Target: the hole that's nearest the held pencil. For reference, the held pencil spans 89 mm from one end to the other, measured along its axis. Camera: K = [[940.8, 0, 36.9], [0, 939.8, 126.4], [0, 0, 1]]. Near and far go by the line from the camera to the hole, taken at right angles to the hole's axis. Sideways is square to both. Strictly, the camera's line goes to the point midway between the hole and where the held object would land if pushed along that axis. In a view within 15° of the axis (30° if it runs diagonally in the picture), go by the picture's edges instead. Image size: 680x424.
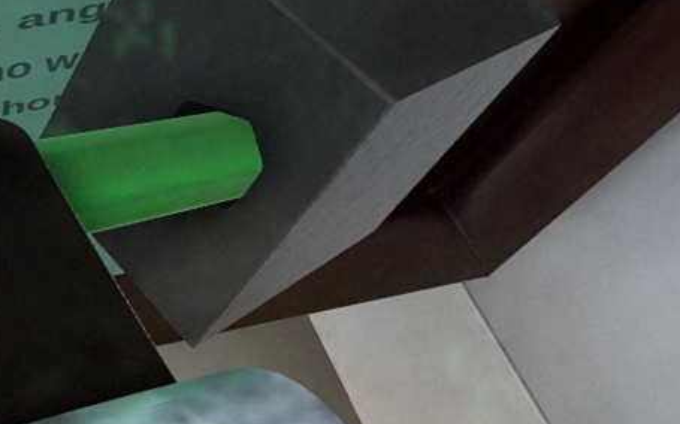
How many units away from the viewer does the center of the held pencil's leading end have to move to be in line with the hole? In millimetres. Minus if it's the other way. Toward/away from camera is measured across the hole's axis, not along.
7.2
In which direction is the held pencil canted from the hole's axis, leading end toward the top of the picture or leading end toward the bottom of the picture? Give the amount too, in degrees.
down, 9°
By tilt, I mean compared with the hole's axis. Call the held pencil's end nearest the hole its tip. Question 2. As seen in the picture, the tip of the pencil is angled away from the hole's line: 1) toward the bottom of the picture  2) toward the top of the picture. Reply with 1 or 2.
1
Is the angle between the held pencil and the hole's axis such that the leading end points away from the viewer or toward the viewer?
toward
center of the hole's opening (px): (206, 154)
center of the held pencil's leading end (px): (229, 153)
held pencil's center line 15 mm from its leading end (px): (117, 176)
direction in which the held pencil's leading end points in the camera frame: [0.80, -0.12, 0.59]
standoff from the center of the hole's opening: 5.5 mm
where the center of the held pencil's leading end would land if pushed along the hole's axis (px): (260, 140)
